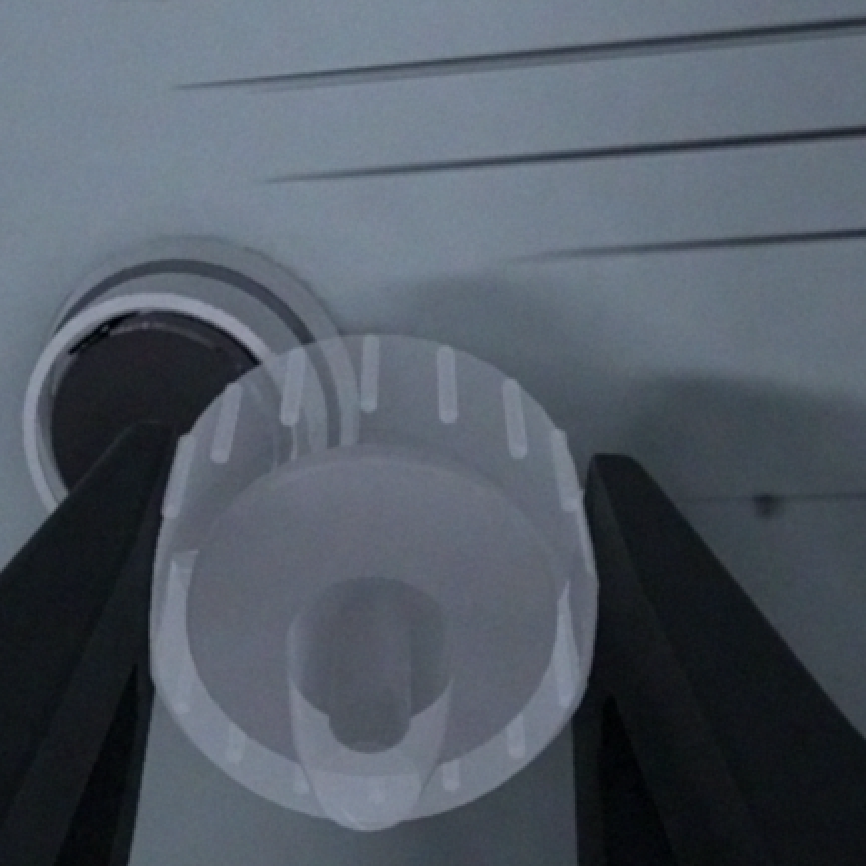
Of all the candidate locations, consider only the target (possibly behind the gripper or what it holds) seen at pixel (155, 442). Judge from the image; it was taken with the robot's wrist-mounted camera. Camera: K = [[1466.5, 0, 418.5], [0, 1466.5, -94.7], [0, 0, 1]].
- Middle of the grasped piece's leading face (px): (375, 522)
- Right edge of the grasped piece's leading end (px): (591, 515)
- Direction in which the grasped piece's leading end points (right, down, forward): [-0.01, -0.23, 0.97]
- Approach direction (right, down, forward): [0.20, -0.08, 0.98]
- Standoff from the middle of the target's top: 12.5 mm
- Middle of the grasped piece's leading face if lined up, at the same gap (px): (92, 515)
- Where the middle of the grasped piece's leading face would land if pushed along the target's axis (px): (410, 446)

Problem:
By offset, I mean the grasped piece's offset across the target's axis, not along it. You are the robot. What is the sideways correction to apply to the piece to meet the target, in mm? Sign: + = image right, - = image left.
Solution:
-21.8 mm

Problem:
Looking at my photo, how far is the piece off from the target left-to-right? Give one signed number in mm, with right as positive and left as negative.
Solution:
+21.8 mm

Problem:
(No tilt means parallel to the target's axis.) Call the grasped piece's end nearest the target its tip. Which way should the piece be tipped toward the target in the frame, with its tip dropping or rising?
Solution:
dropping

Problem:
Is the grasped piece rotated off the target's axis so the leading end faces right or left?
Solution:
Left
